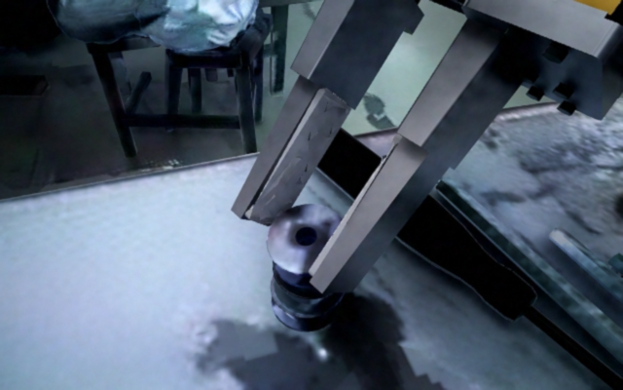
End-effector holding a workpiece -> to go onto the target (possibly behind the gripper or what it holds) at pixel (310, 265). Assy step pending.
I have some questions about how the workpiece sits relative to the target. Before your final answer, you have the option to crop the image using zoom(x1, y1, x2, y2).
zoom(240, 200, 390, 350)
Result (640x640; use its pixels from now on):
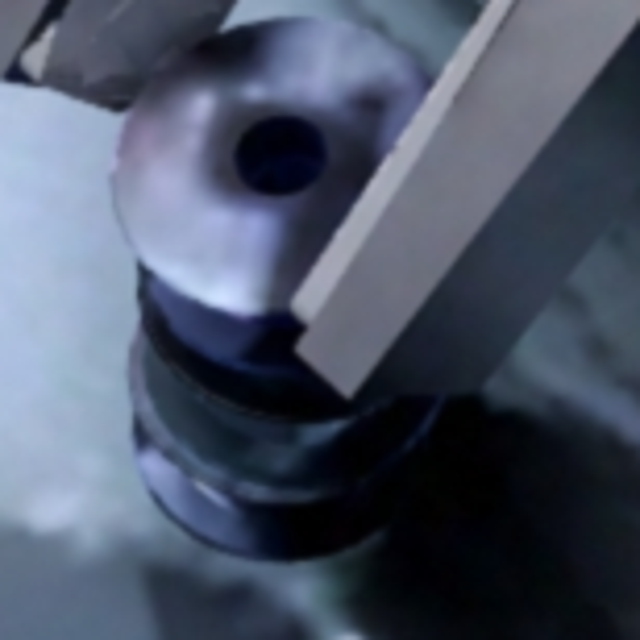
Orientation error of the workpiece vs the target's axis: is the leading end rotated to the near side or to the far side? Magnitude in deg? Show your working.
Leading end at (299, 227)
10 mm back along its center line: (278, 146)
If it were straight, that would be at (302, 130)
The difference has a component of 15.4 px to the near side
At about 12.39 px/mm, that's 15.4 / 12.39 = 1.2 mm
Its upper end leans asin(1.2 / 10) = 7° that way, so its leading end points to the far side
=> far side, 7°
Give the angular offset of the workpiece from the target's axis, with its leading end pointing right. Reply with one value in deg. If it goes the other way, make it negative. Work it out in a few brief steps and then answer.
Leading end at (299, 227)
10 mm back along its center line: (278, 146)
If it were straight, that would be at (302, 130)
The difference has a component of 23.0 px left
At about 16.02 px/mm, that's 23.0 / 16.02 = 1.4 mm
Its upper end leans asin(1.4 / 10) = 8° that way, so its leading end points right
=> 8
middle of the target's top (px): (299, 280)
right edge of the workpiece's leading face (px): (465, 221)
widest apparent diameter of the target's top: 325 px
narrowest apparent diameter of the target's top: 264 px
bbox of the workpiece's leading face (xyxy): [135, 89, 464, 379]
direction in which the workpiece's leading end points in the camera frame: [0.12, 0.60, 0.79]
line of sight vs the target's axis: 36°
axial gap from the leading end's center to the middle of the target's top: 5.4 mm
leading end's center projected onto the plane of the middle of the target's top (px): (297, 274)
